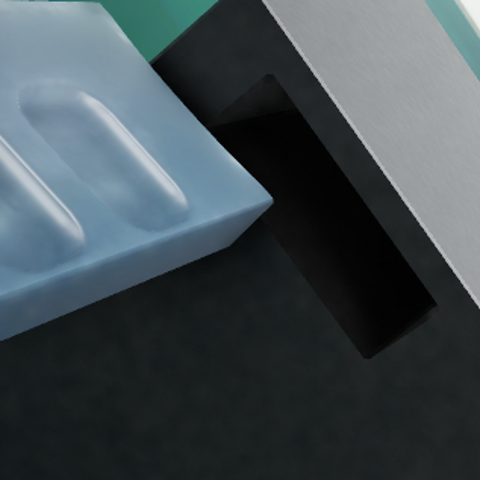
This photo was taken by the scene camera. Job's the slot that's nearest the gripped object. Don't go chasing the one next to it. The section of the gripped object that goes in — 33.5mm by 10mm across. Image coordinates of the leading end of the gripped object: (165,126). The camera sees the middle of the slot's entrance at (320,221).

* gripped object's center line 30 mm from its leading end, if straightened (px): (6,159)
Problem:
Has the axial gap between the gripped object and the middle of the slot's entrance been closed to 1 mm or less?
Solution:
yes
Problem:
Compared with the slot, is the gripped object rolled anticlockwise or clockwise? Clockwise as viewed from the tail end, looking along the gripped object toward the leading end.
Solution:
anticlockwise
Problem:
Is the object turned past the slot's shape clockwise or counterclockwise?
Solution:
counterclockwise
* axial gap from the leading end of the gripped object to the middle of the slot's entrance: 1 mm
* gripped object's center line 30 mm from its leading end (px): (14,154)
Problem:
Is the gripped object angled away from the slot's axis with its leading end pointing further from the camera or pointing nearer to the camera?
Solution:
further
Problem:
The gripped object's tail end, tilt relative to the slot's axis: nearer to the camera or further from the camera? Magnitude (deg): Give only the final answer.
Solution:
nearer, 2°
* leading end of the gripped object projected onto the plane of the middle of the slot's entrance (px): (168,126)
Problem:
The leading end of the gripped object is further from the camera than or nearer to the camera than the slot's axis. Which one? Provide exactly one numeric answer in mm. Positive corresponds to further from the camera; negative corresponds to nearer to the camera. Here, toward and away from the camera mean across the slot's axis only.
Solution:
16
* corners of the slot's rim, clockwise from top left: (197,131), (270,70), (441,310), (366,361)
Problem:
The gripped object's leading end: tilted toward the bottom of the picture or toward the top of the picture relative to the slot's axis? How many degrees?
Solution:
down, 1°
